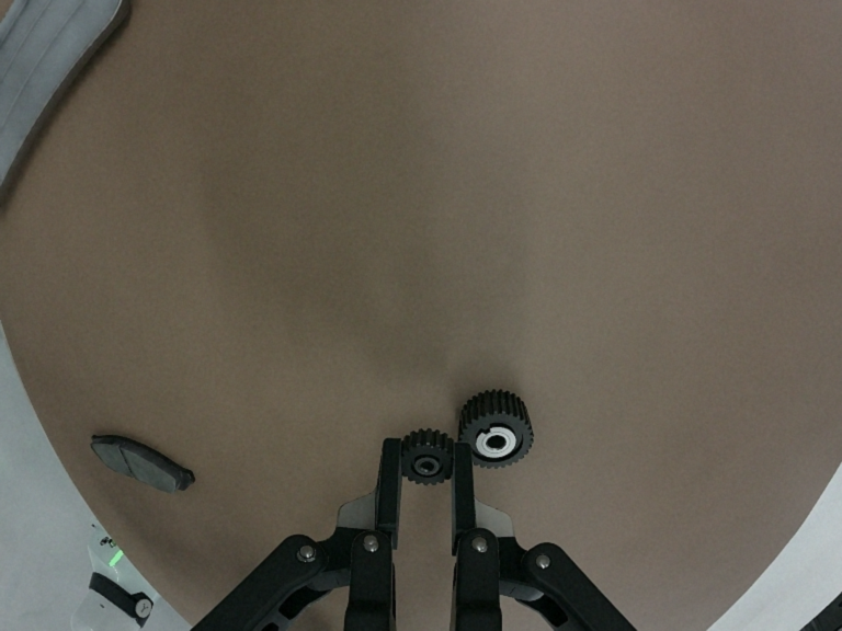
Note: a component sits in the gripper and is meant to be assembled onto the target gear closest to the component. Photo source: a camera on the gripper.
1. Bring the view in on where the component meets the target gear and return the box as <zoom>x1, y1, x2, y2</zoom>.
<zoom>200, 170, 560, 530</zoom>
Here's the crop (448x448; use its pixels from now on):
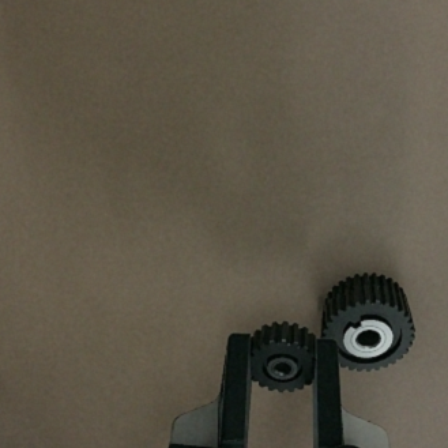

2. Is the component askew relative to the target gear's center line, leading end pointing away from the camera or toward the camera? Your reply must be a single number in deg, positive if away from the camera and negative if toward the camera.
0

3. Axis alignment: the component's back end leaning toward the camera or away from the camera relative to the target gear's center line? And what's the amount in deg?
0°

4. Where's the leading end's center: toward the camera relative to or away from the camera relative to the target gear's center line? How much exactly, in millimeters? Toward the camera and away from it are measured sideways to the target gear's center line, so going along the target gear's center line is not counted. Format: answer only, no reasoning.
6.9 mm toward

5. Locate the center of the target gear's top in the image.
[368, 339]

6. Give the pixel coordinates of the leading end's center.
[283, 348]

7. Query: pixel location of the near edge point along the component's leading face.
[282, 320]

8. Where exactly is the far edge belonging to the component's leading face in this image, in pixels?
[285, 373]

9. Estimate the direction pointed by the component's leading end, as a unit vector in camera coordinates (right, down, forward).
[0.07, -0.35, 0.93]

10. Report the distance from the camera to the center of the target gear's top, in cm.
16.3 cm

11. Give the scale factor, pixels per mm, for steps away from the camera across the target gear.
2.2

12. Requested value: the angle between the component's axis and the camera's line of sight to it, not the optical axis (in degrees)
41

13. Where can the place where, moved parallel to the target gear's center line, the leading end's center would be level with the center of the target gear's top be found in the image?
[286, 325]

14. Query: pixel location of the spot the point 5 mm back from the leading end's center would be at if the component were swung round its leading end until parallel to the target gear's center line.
[282, 358]

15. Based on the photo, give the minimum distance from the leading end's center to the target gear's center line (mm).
28.4
